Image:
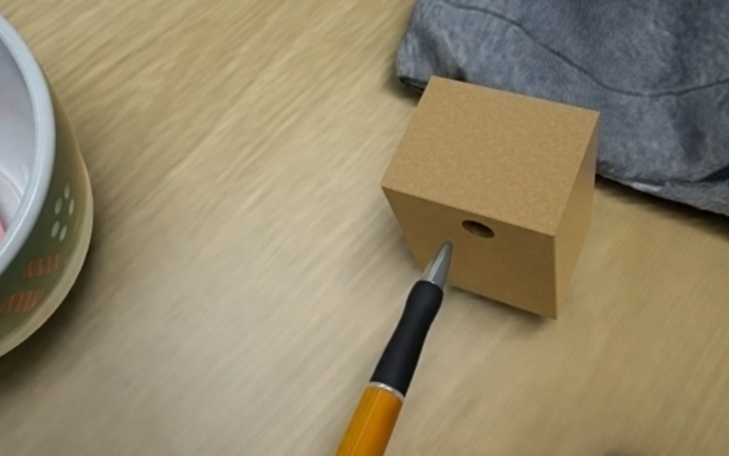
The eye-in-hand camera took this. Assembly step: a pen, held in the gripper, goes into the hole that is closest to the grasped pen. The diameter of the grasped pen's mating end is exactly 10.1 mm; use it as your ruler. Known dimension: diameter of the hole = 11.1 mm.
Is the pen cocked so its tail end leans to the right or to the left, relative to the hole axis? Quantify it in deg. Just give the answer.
0 degrees
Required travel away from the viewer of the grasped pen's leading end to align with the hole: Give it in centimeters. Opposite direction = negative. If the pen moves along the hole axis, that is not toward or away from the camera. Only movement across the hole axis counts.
-0.17
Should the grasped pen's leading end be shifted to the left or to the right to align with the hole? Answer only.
right
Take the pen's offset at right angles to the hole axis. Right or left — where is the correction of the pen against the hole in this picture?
Right
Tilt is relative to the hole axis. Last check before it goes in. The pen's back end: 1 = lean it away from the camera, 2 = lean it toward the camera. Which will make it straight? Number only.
1
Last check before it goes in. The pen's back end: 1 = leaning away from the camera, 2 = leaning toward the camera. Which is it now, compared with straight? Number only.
2
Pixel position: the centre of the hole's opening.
(478, 229)
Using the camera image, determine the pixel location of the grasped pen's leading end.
(449, 242)
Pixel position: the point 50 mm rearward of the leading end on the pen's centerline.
(388, 385)
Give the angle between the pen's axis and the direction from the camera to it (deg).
59 degrees
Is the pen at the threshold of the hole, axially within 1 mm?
no
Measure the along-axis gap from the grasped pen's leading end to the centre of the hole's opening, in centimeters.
0.73 cm
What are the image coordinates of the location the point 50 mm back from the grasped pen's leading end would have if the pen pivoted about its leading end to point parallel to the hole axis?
(385, 392)
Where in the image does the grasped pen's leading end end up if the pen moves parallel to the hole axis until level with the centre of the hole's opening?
(457, 222)
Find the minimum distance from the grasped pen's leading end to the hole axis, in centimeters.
0.69 cm
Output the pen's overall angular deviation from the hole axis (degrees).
11 degrees
